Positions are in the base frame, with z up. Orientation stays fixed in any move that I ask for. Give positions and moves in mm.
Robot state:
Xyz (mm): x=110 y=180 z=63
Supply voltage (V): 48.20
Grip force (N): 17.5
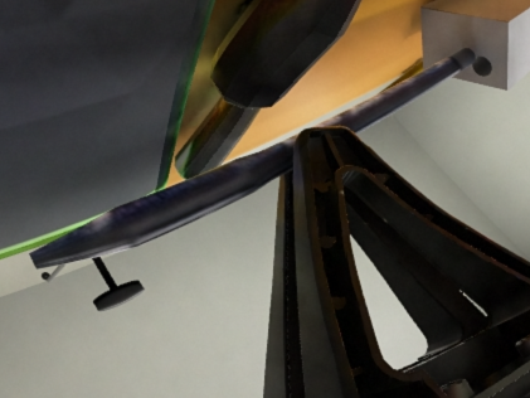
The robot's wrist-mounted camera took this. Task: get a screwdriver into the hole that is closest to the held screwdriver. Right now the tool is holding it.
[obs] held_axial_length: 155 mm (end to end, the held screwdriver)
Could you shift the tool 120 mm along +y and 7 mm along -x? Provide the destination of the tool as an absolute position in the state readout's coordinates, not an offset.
x=103 y=300 z=63
